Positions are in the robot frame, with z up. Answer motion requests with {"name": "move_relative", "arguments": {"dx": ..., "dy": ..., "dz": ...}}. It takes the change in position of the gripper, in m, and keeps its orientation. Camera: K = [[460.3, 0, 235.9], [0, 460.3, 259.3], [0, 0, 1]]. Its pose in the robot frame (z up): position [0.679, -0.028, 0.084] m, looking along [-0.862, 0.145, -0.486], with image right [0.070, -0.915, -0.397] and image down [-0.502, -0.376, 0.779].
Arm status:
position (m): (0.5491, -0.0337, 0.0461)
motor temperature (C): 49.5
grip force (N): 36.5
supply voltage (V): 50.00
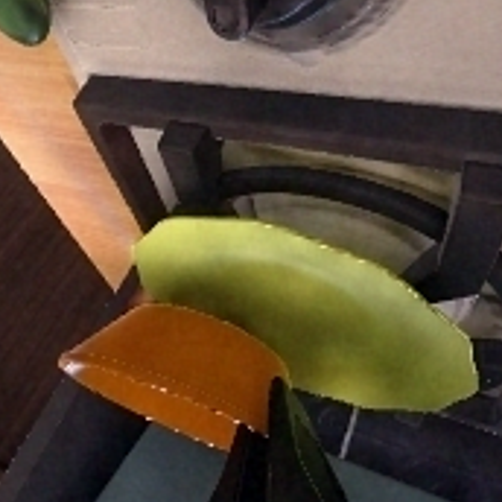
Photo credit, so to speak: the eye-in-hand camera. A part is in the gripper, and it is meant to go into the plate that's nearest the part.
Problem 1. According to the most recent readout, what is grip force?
36.5 N
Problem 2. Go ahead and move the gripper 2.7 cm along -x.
{"name": "move_relative", "arguments": {"dx": -0.0270, "dy": 0.0000, "dz": 0.0000}}
